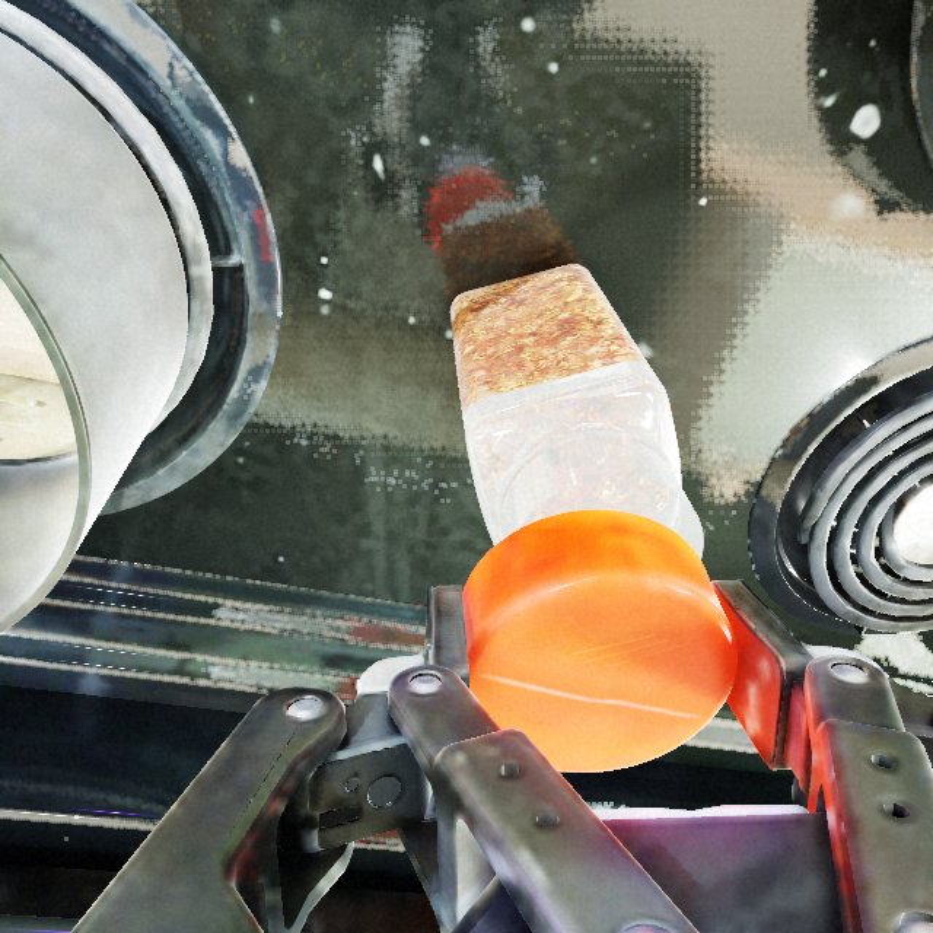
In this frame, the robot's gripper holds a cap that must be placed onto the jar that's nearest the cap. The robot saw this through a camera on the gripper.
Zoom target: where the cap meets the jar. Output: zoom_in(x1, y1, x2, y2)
zoom_in(300, 220, 840, 760)
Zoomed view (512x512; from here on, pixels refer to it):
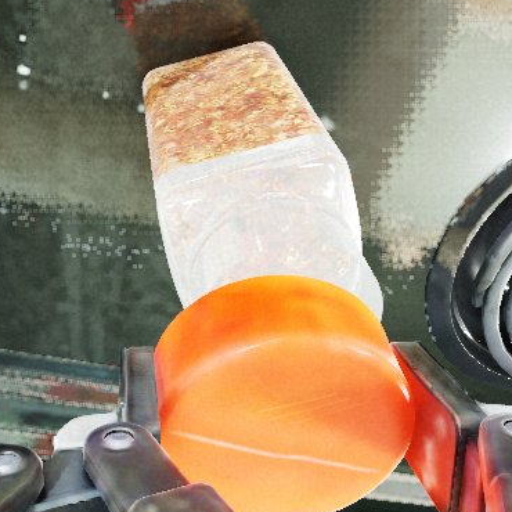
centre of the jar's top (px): [290, 322]
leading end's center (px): [267, 370]
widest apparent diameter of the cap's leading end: 239 px
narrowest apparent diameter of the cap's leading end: 177 px
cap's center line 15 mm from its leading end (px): [279, 418]
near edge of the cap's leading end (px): [237, 278]
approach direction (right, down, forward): [-0.06, -0.53, 0.85]
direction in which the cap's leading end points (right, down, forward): [-0.04, -0.52, 0.85]
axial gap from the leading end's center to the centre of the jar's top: 24 mm
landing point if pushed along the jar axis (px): [250, 308]
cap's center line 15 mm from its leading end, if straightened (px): [281, 418]

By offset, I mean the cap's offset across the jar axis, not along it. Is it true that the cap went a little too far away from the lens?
No

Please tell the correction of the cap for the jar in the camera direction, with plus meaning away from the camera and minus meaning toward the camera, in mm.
+9 mm

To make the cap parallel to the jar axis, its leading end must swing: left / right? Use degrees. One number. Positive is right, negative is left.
-1
